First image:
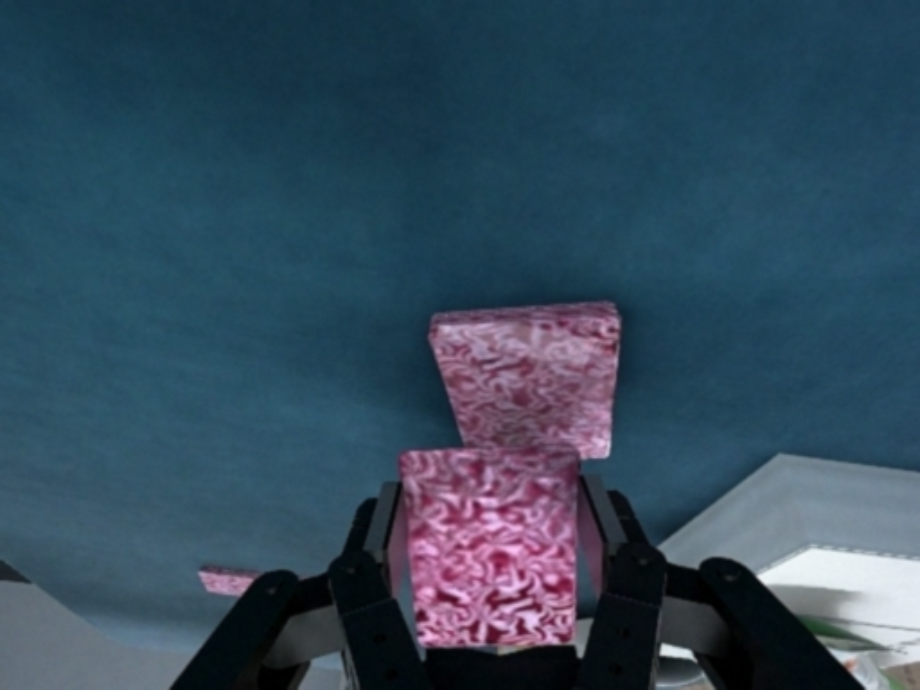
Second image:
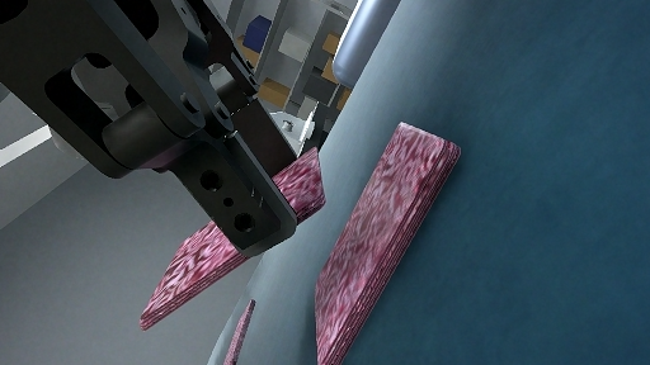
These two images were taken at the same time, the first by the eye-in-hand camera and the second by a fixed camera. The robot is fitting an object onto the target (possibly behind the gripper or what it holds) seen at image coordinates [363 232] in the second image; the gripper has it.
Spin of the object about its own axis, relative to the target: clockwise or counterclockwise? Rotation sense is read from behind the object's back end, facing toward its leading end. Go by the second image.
clockwise
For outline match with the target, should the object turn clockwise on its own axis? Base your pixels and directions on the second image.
no
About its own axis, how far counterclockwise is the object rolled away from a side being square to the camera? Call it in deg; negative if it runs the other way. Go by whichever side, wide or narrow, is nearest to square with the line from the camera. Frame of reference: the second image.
-25
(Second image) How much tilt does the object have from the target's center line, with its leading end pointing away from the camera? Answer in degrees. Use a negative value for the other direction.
+17
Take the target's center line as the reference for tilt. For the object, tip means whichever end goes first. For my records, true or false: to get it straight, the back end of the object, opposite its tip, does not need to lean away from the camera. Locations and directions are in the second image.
False
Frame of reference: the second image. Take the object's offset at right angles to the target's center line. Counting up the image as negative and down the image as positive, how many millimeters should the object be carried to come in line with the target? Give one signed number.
-20.1 mm
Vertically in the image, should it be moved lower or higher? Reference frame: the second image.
Higher
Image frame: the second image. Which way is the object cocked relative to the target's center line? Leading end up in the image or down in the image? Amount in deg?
23° down
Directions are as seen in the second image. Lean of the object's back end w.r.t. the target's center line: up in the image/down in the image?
up
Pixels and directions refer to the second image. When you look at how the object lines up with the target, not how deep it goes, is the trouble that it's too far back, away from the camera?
Yes
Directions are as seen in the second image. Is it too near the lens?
No
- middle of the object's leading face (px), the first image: (494, 551)
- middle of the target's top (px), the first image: (531, 403)
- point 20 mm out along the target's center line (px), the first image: (532, 453)
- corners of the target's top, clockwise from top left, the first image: (425, 325), (624, 314), (609, 460), (468, 462)
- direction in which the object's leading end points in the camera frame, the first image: [0.01, -0.39, 0.92]
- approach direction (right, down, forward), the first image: [0.06, -0.77, 0.63]
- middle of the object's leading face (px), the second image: (239, 233)
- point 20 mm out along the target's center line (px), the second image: (317, 211)
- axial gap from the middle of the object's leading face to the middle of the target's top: 43.2 mm
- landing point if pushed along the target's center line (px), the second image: (330, 270)
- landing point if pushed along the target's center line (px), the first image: (496, 442)
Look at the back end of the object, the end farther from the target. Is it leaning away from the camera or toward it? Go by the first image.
Toward it
